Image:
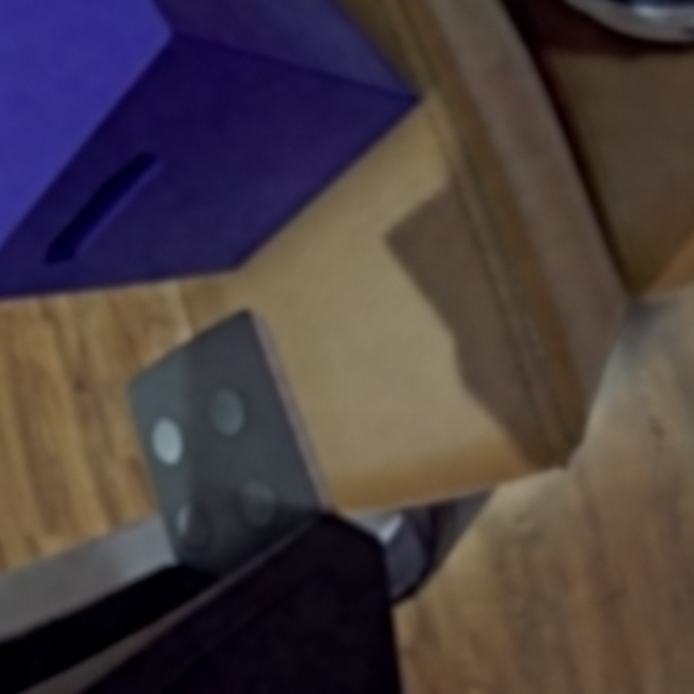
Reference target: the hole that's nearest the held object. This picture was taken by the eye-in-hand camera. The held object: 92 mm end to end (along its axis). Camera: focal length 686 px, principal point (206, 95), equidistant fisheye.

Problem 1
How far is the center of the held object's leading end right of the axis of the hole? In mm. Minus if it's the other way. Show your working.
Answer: Leading end at (187, 349), hole at (97, 213)
Gap along the axis ≈ 28.6 mm
Pushed straight in, it lands at (114, 213)
Its miss has a component of 14.7 px right
Scale that way ≈ 5.5 px/mm
Offset = 14.7 / 5.5 = 2.7 mm
Answer: +2.7
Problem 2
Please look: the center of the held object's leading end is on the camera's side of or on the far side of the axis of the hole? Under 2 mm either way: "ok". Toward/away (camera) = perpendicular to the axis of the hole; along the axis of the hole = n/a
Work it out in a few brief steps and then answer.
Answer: Leading end at (187, 349), hole at (97, 213)
Gap along the axis ≈ 28.6 mm
Pushed straight in, it lands at (114, 213)
Its miss has a component of 7.6 px away from the camera
Scale that way ≈ 2.33 px/mm
Offset = 7.6 / 2.33 = 3.3 mm
Answer: far side
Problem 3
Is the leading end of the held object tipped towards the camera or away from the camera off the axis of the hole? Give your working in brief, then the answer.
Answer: If it were straight, the held object would be seen about 78° from end-on
It's seen about 73° from end-on
Its back end leans 78 - 73 = 5° towards the camera, so its leading end points away from the camera
Answer: away
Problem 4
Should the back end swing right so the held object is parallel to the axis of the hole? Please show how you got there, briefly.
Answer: Leading end at (187, 349)
30 mm back along its center line: (242, 518)
If it were straight, that would be at (277, 503)
The difference has a component of 37.0 px left
At about 6.38 px/mm, that's 37.0 / 6.38 = 5.8 mm
Its back end leans asin(5.8 / 30) = 11° that way, so its leading end points right
Answer: yes
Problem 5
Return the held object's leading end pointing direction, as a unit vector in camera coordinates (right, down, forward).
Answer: [-0.29, -0.74, 0.60]
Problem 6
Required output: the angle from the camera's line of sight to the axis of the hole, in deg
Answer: 65
